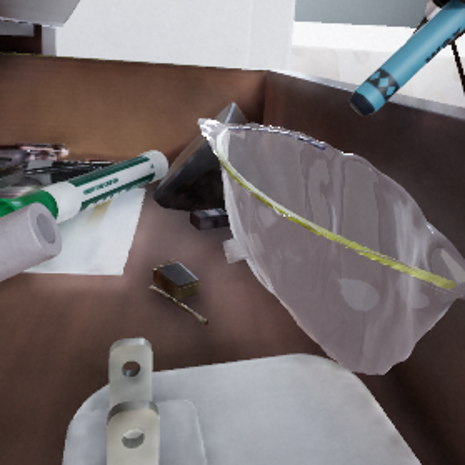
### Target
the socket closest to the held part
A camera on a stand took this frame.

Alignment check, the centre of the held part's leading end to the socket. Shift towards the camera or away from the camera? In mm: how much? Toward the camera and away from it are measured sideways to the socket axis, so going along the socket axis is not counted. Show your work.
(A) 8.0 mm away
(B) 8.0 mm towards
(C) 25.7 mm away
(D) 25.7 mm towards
Leading end at [355, 109], socket at [46, 228]
Gap along the axis ≈ 88.6 mm
Pushed straight in, it lands at [41, 250]
Its miss has a component of 13.4 px towards the camera
Scale that way ≈ 1.68 px/mm
Offset = 13.4 / 1.68 = 8.0 mm
Final answer: A

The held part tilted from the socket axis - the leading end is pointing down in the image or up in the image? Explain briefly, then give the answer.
Leading end at [355, 109]
30 mm back along its center line: [437, 33]
If it were straight, that would be at [457, 63]
The difference has a component of 36.1 px up in the image
At about 3.77 px/mm, that's 36.1 / 3.77 = 9.6 mm
Its tail end leans asin(9.6 / 30) = 19° that way, so its leading end points down in the image
Final answer: Down

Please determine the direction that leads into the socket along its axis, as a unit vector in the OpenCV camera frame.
[-0.91, 0.41, -0.04]

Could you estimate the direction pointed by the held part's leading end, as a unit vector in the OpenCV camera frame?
[-0.73, 0.68, -0.04]
